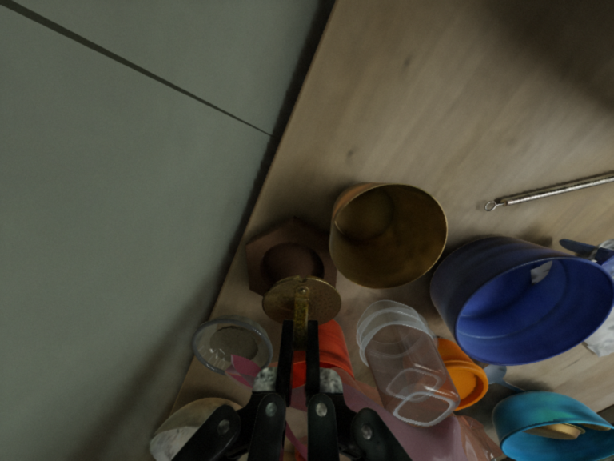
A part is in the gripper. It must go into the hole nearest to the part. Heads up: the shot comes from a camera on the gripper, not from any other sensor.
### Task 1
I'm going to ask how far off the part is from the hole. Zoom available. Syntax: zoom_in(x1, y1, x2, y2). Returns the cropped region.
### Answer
zoom_in(220, 200, 400, 380)
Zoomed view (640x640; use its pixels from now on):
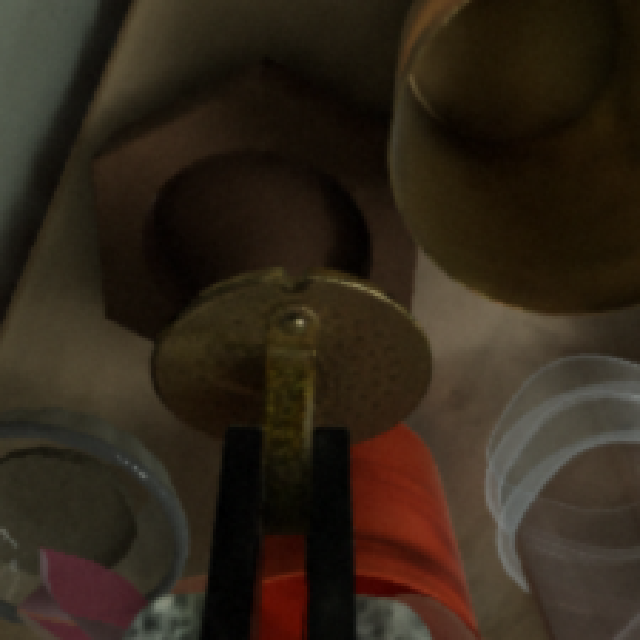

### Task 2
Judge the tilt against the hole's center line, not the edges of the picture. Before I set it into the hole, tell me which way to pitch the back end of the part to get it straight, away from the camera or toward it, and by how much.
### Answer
Toward the camera by 10.1°

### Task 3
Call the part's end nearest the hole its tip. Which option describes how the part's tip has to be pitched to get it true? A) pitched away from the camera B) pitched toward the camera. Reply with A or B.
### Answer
A

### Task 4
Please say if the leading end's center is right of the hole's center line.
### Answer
yes

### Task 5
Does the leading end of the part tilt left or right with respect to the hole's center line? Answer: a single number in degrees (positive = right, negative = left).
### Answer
-6.1

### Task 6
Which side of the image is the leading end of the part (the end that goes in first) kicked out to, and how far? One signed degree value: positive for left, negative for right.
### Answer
6.1°

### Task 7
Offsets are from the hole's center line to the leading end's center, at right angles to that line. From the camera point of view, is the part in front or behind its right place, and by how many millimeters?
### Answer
Behind, 2.2 mm

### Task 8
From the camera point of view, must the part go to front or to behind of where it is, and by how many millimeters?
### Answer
To front, 2.2 mm
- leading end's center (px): [293, 360]
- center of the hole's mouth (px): [256, 253]
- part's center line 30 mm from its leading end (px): [296, 503]
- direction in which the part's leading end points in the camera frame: [-0.04, -0.54, 0.84]
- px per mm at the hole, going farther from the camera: 3.2
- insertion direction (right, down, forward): [0.04, -0.37, 0.93]
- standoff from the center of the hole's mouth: 34.3 mm
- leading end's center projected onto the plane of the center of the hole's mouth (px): [301, 266]
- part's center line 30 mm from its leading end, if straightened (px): [281, 483]
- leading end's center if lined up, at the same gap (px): [238, 344]
